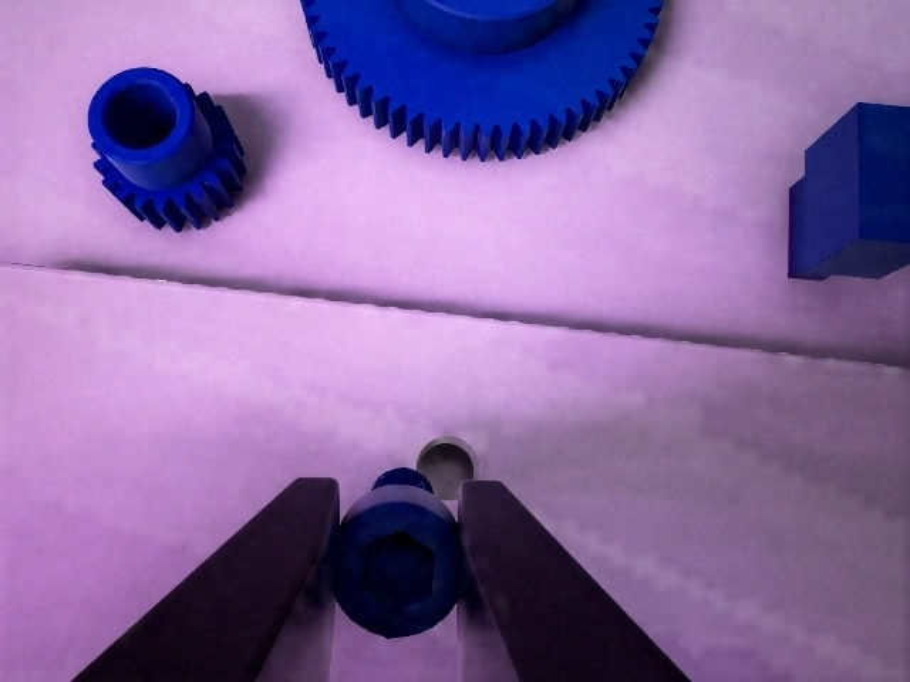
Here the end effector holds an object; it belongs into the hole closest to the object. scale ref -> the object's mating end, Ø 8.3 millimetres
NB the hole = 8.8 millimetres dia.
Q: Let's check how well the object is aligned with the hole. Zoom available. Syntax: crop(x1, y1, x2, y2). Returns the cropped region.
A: crop(270, 350, 540, 620)
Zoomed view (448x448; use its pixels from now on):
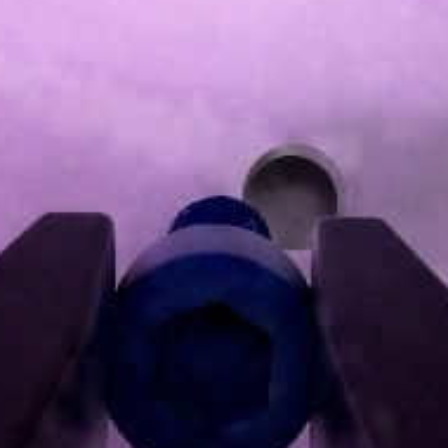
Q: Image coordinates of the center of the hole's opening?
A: [295, 196]
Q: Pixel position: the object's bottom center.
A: [218, 247]
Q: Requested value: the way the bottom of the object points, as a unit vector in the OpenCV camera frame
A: [-0.04, -0.03, 1.00]
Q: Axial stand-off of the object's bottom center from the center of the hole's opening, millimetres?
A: Can't tell exactly when looking along the axis: probably 9 to 22 mm. A side view would settle it.
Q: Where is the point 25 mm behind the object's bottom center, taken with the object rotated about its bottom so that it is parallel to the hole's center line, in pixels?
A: [206, 248]
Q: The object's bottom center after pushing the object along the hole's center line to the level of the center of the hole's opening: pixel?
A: [222, 247]
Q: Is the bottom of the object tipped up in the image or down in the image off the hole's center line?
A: up
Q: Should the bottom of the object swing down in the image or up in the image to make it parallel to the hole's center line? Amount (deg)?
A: down, 13 deg
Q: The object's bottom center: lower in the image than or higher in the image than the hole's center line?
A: lower
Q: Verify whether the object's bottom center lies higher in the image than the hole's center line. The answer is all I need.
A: no
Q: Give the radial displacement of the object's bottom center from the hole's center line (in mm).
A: 7.6 mm
